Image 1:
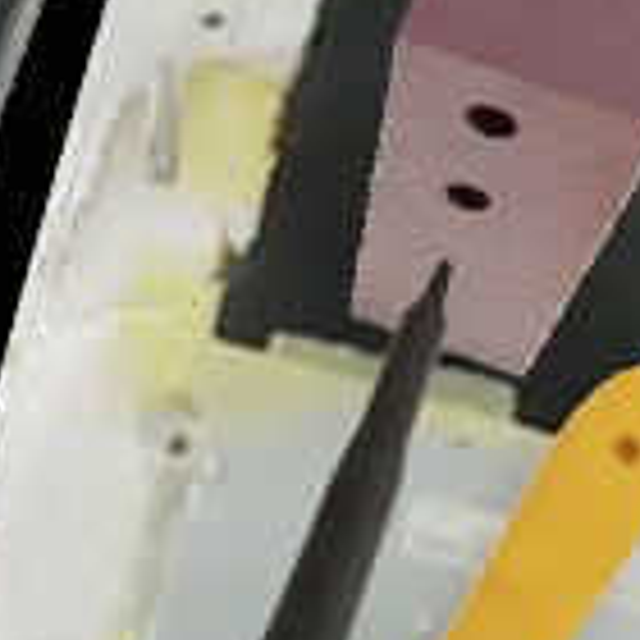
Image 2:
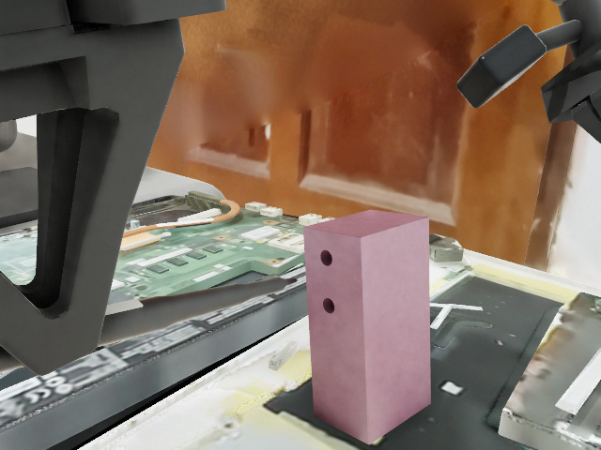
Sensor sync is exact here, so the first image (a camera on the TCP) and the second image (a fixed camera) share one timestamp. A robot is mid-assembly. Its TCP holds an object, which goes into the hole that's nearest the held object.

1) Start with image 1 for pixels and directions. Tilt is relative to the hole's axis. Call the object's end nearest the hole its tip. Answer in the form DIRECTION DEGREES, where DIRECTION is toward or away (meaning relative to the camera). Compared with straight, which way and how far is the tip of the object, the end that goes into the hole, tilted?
away 4

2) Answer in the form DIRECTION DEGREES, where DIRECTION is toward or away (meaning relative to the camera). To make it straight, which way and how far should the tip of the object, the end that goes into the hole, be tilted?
toward 4

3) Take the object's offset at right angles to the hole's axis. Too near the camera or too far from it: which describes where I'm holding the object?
Too far from it.

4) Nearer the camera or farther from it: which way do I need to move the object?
Nearer the camera.
